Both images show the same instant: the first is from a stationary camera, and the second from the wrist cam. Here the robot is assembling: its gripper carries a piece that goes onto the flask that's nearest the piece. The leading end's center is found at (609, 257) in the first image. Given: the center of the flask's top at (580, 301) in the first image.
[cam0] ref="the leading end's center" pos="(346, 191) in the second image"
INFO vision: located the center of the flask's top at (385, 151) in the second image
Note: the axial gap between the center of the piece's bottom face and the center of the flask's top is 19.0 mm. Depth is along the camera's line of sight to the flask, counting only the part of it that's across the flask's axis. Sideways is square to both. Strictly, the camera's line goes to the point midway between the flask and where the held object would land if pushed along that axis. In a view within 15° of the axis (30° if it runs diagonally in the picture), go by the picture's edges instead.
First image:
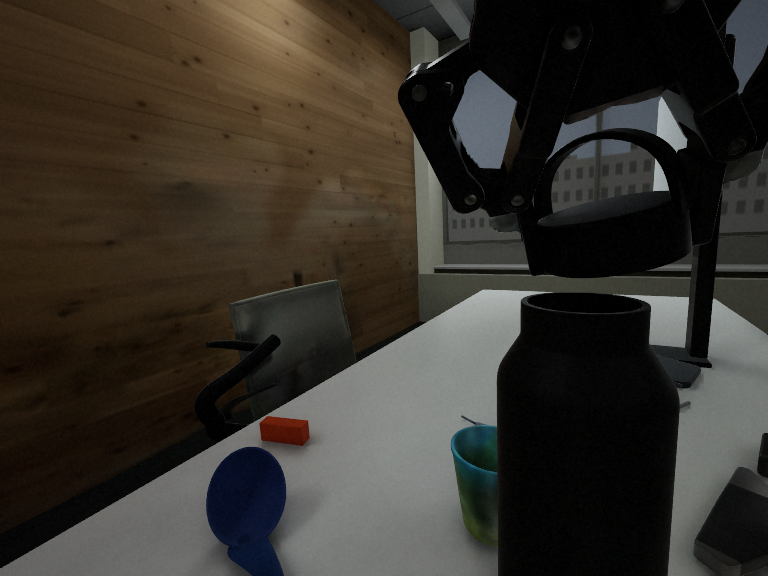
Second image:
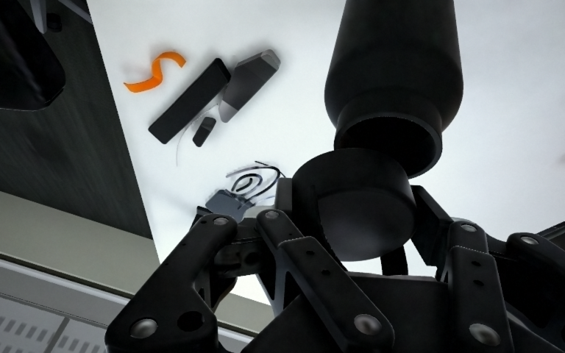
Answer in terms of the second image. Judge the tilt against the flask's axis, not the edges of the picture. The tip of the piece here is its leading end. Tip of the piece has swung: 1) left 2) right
1
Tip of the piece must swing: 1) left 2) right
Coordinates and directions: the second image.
2
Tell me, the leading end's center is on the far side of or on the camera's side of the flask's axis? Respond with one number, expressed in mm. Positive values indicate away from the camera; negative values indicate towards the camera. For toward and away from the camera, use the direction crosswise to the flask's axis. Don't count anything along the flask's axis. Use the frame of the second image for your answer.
12.4
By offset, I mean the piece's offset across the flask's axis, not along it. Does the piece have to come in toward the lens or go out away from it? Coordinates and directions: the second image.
in
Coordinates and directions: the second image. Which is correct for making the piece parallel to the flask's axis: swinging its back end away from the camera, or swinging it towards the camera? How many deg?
away, 7°
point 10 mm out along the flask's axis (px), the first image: (581, 280)
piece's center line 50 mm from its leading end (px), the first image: (594, 150)
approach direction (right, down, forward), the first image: [0.05, 0.99, 0.15]
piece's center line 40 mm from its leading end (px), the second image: (355, 261)
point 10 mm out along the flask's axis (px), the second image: (383, 166)
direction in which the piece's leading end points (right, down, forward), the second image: [0.04, -0.71, 0.70]
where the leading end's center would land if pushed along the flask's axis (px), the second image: (351, 163)
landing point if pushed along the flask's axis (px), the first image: (608, 295)
